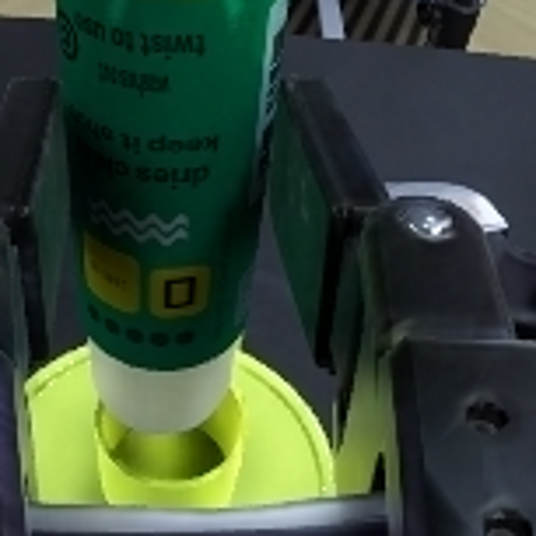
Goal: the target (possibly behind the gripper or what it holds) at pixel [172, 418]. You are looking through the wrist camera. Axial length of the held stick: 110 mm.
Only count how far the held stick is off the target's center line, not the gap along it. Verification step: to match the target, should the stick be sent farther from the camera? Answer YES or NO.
NO
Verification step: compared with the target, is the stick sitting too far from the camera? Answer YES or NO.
YES
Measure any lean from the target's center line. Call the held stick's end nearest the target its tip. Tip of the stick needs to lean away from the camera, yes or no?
Yes
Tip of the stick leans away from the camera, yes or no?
No
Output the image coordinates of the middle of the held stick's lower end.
(161, 383)
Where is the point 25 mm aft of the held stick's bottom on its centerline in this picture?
(163, 302)
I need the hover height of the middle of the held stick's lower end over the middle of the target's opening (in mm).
6.0
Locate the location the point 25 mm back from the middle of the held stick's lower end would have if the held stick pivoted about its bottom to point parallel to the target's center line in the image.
(163, 311)
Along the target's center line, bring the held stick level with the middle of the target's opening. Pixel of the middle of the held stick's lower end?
(160, 397)
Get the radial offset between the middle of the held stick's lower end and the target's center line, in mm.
5.4
